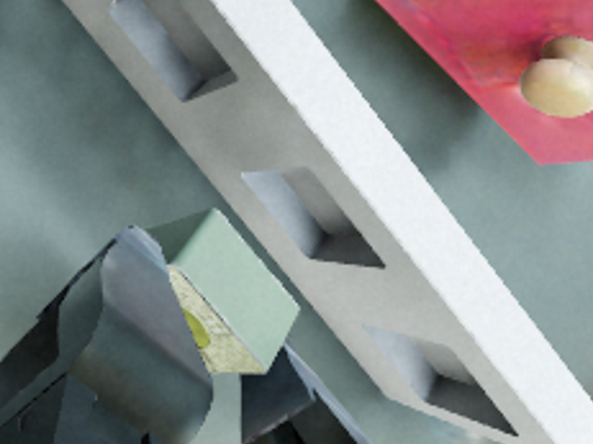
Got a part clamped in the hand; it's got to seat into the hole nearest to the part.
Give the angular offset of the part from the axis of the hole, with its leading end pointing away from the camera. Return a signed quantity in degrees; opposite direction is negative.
14
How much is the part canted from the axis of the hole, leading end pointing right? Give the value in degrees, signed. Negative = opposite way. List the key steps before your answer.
Leading end at [217, 267]
10 mm back along its center line: [199, 293]
If it were straight, that would be at [194, 292]
The difference has a component of 4.3 px right
At about 3.69 px/mm, that's 4.3 / 3.69 = 1.2 mm
Its rear end leans asin(1.2 / 10) = 7° that way, so its leading end points left
Answer: -7
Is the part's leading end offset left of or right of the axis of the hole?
left
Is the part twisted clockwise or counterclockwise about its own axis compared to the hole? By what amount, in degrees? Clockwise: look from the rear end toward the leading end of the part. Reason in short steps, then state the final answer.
Across its leading end, its midline runs from [175, 218] to [257, 314]
Matched to the hole, that would run from [176, 218] to [257, 314]
So it's rolled about 1° counterclockwise
Answer: counterclockwise, 1 degree
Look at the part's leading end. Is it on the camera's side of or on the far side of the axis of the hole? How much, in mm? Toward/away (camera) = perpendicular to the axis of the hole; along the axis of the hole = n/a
camera's side, 8.9 mm
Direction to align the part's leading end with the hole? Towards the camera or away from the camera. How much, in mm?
away, 8.9 mm
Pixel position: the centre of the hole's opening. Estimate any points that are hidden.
[308, 217]
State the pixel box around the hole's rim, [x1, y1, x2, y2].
[238, 166, 389, 270]
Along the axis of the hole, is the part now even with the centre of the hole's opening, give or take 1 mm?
no
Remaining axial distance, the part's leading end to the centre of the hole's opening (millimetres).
34.7 mm
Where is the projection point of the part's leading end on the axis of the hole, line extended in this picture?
[240, 299]
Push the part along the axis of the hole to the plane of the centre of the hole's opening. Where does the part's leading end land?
[288, 185]
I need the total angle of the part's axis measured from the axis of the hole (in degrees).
15 degrees
